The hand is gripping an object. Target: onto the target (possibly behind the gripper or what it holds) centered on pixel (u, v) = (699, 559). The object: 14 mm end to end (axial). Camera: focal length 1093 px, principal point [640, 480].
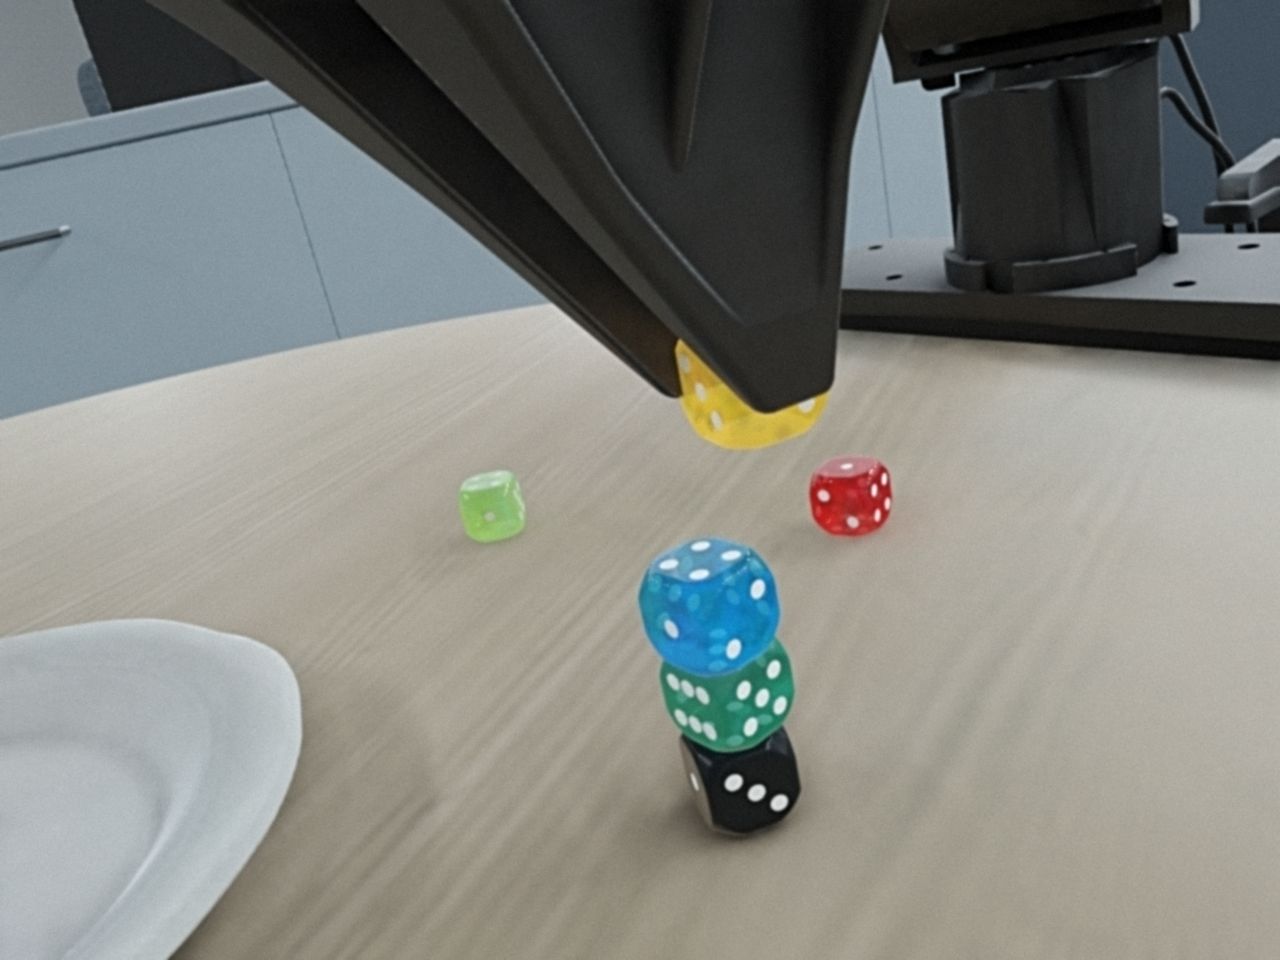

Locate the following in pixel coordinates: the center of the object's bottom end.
[758, 429]
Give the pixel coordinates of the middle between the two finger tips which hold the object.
[749, 394]
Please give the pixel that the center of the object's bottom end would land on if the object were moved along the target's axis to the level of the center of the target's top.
[780, 557]
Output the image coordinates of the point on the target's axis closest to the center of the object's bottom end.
[674, 435]
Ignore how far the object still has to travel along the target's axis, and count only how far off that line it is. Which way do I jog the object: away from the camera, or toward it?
away
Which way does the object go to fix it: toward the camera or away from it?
Away from the camera, 3.8 mm.
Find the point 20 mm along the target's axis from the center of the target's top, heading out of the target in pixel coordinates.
[671, 419]
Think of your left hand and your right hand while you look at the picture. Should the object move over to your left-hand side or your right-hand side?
It should move over to the left-hand side.
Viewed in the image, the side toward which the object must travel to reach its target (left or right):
Left
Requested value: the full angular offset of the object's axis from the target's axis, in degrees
1.0
